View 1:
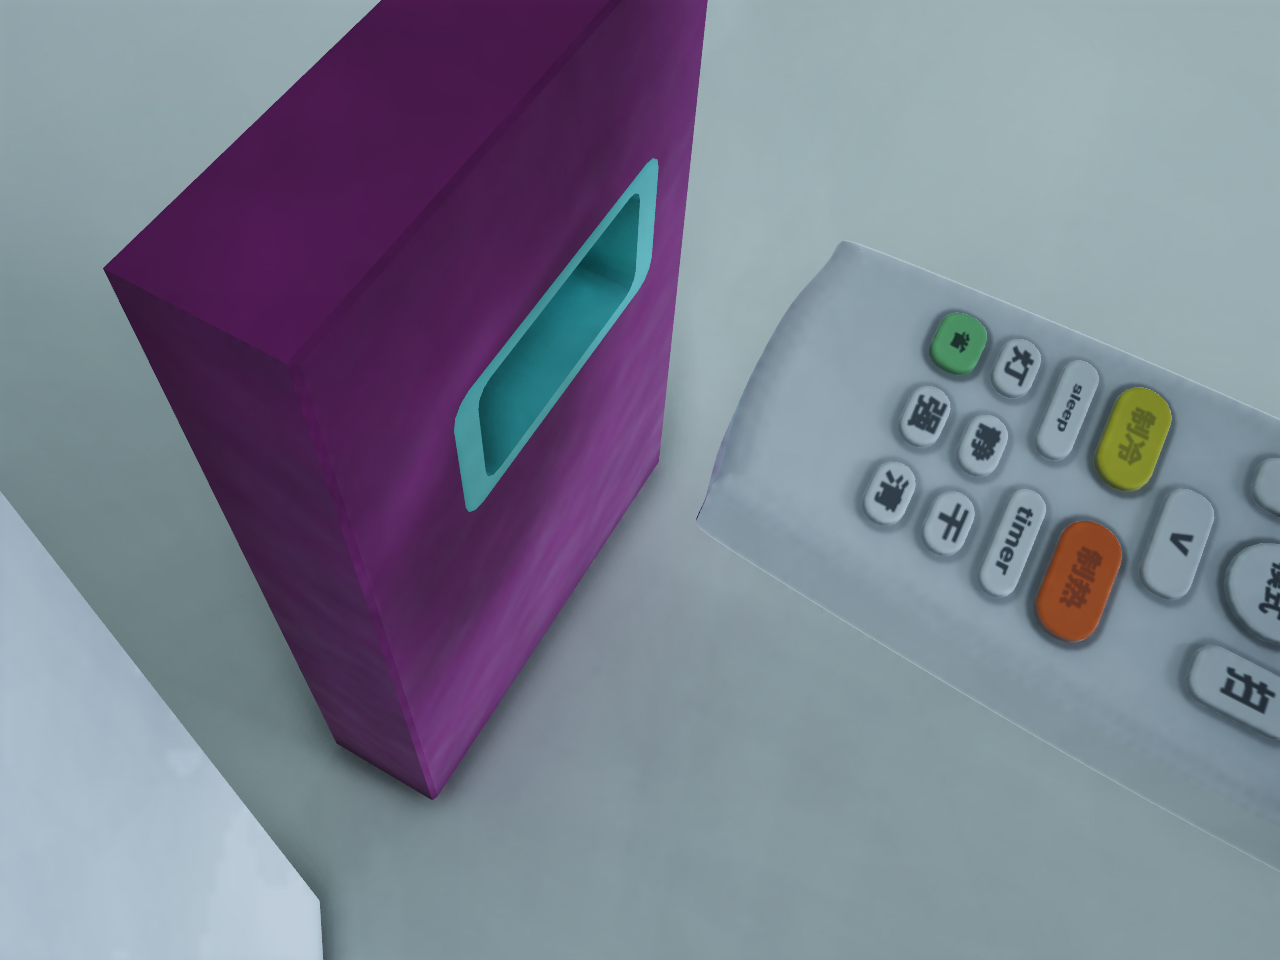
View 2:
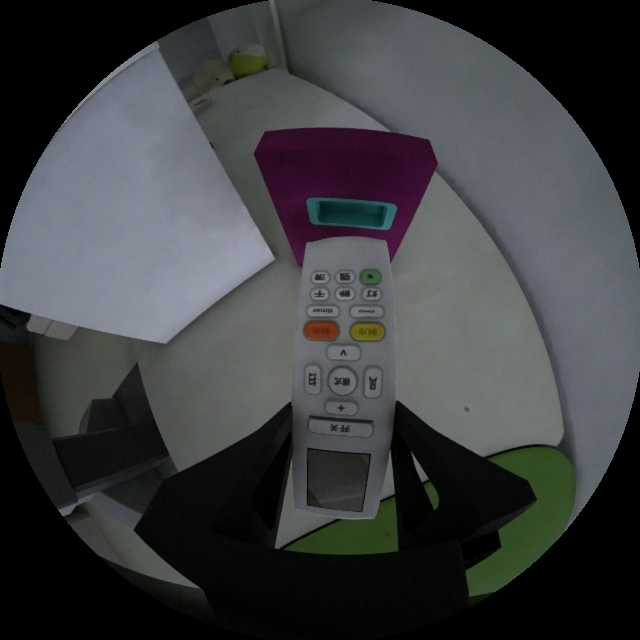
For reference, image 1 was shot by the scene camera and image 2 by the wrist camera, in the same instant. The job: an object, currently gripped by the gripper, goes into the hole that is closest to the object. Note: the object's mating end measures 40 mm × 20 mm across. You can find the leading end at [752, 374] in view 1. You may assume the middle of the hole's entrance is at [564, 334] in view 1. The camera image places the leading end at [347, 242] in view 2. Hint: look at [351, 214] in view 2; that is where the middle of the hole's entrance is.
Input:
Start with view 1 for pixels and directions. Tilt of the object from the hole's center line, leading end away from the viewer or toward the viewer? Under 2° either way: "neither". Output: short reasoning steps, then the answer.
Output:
If it were straight, the object would be seen about 80° from end-on
It's seen about 88° from end-on
Its rear end leans 88 - 80 = 8° away from the viewer, so its leading end points toward the viewer
So: Toward

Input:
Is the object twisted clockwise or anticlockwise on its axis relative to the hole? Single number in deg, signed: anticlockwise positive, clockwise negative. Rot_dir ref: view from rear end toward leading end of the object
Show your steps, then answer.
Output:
Across its leading end, its midline runs from [705, 463] to [797, 291]
Matched to the hole, that would run from [708, 457] to [793, 298]
So it's rolled about 7° anticlockwise
So: +7

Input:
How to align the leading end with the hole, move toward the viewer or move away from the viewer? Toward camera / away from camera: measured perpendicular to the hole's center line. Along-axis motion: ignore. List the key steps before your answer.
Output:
View 1: leading end at [752, 374], hole at [564, 334]
View 2: leading end at [347, 242], hole at [351, 214]
Let g be the gap along the axis, d the offset away from view 1's camera, and s the offset downward in view 1
s ≈ -6.0 mm
In view 1 it looks 23.7 mm out along the axis: 0.95 g + 0.32 d + 0.01 s = 23.7
In view 2 it looks -1.1 mm across the axis (right is positive): 0.55 d - 0.84 s = -1.1
Solving: g = 28.8 mm, d = -11.2 mm
So: Away

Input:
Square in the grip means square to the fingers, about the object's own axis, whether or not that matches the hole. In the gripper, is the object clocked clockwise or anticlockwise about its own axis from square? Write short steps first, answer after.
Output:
Across its leading end, its midline runs from [705, 463] to [797, 291]
Square in the fingers, that would run from [708, 457] to [793, 298]
So it's rolled about 8° anticlockwise
So: Anticlockwise

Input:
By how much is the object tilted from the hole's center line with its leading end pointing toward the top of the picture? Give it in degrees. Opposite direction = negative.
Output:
+1

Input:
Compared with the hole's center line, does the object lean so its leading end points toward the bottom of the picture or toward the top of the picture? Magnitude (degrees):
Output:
Up, 1°

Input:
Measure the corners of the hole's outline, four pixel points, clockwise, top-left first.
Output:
[641, 183], [634, 284], [487, 484], [476, 395]

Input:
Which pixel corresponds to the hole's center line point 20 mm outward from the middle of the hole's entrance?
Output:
[689, 394]

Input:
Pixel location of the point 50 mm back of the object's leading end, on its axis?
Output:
[1113, 557]

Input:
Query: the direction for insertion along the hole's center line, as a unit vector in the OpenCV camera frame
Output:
[-0.87, -0.44, 0.22]

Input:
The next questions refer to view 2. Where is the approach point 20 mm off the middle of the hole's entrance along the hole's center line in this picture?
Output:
[349, 241]

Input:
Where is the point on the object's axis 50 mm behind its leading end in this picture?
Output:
[346, 344]

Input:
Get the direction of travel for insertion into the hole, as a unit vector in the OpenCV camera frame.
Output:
[0.10, -0.98, 0.18]

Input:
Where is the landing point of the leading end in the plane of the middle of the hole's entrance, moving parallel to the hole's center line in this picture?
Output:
[349, 200]

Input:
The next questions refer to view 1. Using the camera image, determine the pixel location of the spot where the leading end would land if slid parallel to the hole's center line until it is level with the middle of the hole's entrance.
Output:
[558, 282]
